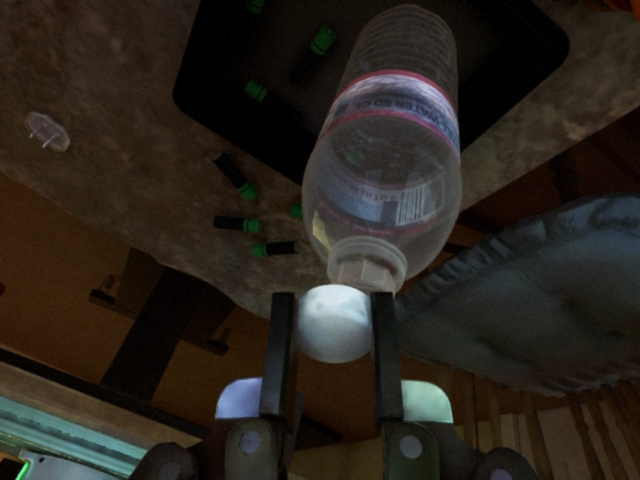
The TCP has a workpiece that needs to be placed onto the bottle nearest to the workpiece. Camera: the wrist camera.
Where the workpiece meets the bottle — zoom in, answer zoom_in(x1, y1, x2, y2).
zoom_in(260, 210, 420, 370)
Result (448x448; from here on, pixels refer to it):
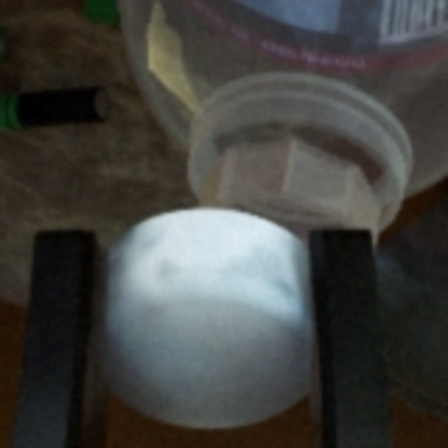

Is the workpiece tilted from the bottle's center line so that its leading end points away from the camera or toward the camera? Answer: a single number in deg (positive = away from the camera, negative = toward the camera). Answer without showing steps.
+10

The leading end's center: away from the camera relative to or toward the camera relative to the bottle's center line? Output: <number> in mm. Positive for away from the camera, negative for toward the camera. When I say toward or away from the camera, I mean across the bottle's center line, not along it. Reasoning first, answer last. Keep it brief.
Leading end at (208, 288), bottle at (281, 247)
Gap along the axis ≈ 5.9 mm
Pushed straight on, it lands at (217, 247)
Its miss has a component of 14.4 px away from the camera
Scale that way ≈ 4.76 px/mm
Offset = 14.4 / 4.76 = 3.0 mm
Answer: +3.0

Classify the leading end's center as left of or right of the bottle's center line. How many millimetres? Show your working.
Leading end at (208, 288), bottle at (281, 247)
Gap along the axis ≈ 5.9 mm
Pushed straight on, it lands at (217, 247)
Its miss has a component of 62.3 px left
Scale that way ≈ 8.45 px/mm
Offset = 62.3 / 8.45 = 7.4 mm
Answer: 7.4 mm left

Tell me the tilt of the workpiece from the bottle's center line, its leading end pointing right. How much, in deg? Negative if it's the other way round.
-9

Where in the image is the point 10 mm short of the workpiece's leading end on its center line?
(207, 358)

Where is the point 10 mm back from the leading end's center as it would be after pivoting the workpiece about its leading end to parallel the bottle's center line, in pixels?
(191, 364)
